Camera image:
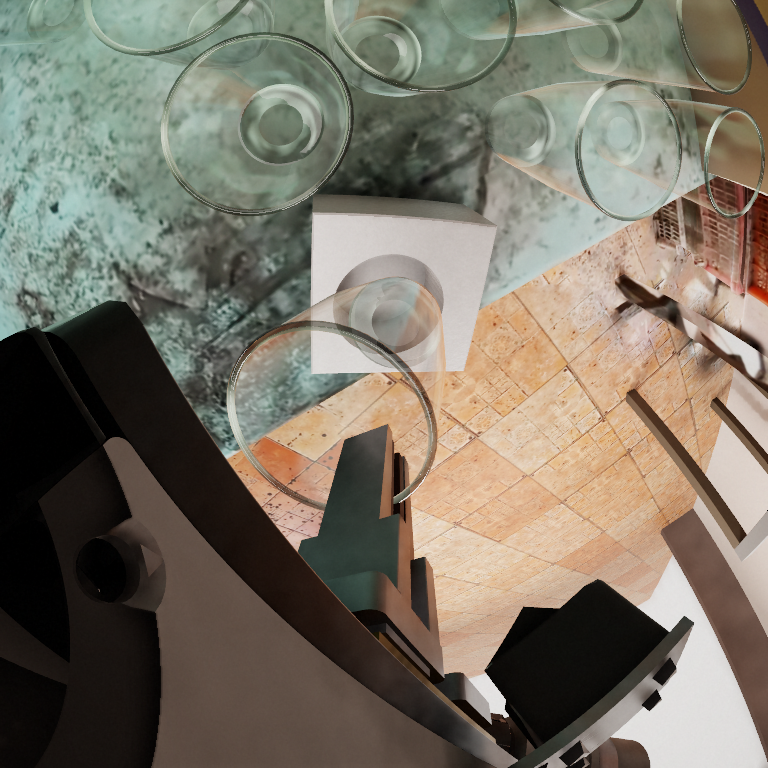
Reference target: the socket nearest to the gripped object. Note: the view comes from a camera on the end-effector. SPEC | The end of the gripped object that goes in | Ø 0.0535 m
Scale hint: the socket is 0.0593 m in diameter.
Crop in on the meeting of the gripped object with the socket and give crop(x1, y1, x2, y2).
crop(290, 200, 630, 540)
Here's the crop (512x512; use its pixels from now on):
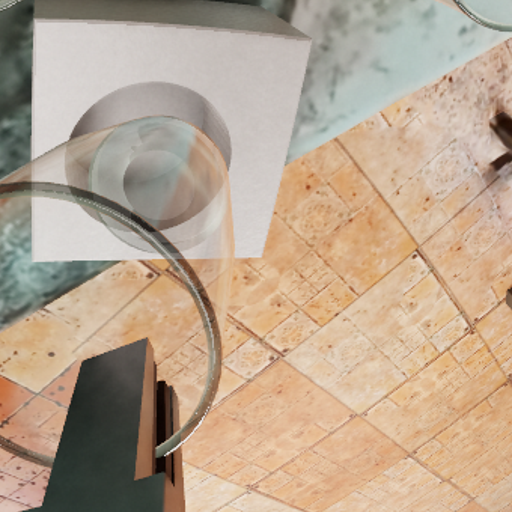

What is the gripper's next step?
Swing the gripped object's rear end 16° right and 20° to the far side, pivoting on its leading end. Shift the gripped object 0.0027 m to the near side. Then push it straight in.
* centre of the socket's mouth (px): (149, 161)
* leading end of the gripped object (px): (161, 181)
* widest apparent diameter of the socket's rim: 169 px
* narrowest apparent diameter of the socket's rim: 148 px
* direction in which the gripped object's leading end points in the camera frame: [0.22, -0.42, 0.88]
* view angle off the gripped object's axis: 19°
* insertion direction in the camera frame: [-0.16, -0.61, 0.78]
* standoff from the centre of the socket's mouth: 0.0107 m
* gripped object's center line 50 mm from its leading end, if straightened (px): (197, 269)
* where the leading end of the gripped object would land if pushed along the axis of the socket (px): (156, 166)
